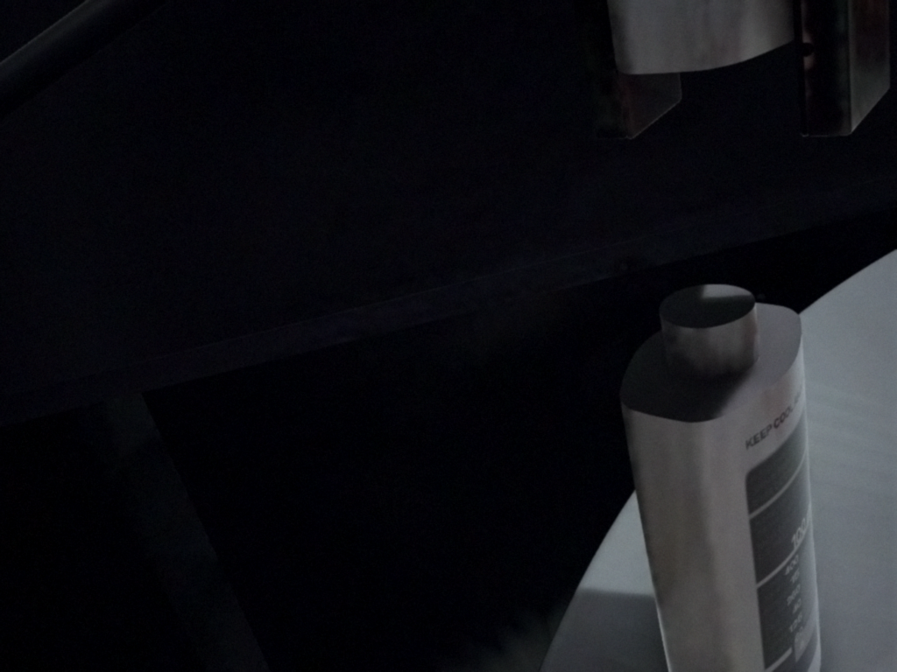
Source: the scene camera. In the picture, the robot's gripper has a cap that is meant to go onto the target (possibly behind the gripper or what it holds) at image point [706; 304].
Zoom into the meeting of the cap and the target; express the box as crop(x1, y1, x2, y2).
crop(447, 0, 897, 450)
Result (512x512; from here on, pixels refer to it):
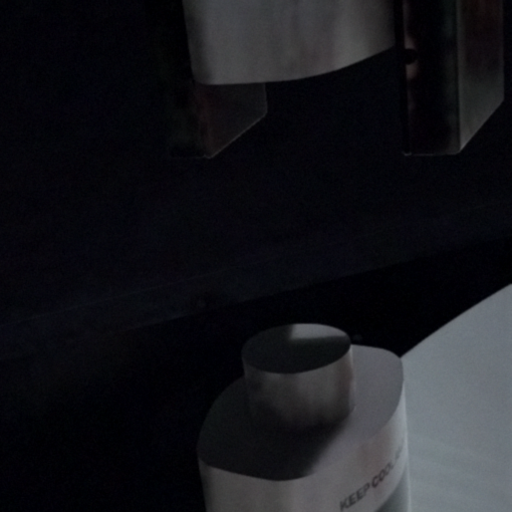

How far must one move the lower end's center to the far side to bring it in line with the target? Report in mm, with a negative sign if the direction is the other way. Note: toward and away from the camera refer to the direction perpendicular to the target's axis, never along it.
2.5

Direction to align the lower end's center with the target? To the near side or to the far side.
far side

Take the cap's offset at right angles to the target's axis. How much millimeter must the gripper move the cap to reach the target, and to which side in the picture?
8.6 mm to the left

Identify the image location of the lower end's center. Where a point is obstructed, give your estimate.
(323, 33)

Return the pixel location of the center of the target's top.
(295, 346)

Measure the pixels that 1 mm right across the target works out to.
6.1

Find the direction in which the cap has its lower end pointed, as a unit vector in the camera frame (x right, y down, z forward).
[0.24, 0.86, 0.46]

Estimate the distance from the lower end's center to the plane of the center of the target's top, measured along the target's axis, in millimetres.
51.3

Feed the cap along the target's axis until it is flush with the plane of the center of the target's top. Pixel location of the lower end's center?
(349, 348)
